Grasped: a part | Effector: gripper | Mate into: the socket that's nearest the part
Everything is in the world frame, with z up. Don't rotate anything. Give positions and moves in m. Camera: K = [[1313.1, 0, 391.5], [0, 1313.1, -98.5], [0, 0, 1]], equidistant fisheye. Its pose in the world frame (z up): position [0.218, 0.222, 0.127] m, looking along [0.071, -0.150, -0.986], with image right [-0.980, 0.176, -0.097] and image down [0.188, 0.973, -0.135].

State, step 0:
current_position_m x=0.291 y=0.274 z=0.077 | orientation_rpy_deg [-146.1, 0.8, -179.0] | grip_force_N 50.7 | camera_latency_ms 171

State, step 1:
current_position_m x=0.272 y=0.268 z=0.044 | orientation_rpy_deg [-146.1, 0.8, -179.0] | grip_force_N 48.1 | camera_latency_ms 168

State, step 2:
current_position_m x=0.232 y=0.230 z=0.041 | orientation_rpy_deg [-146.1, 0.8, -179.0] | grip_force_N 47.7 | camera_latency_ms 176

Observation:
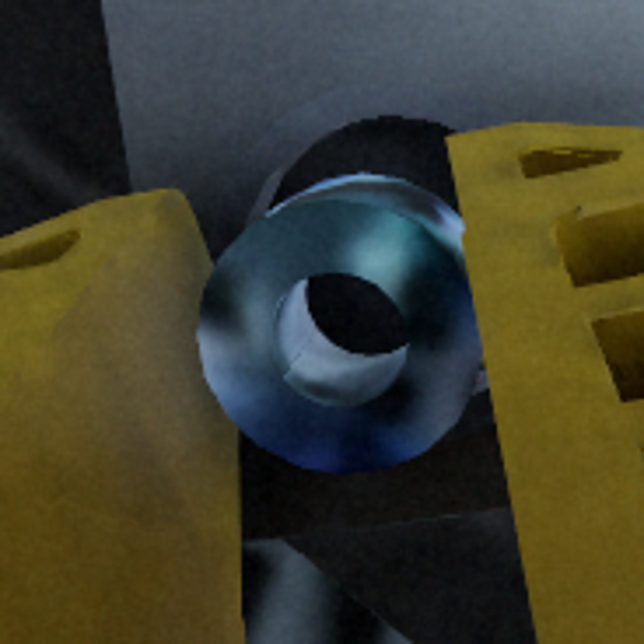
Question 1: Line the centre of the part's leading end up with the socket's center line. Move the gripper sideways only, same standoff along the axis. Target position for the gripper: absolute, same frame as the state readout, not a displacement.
x=0.231 y=0.229 z=0.041
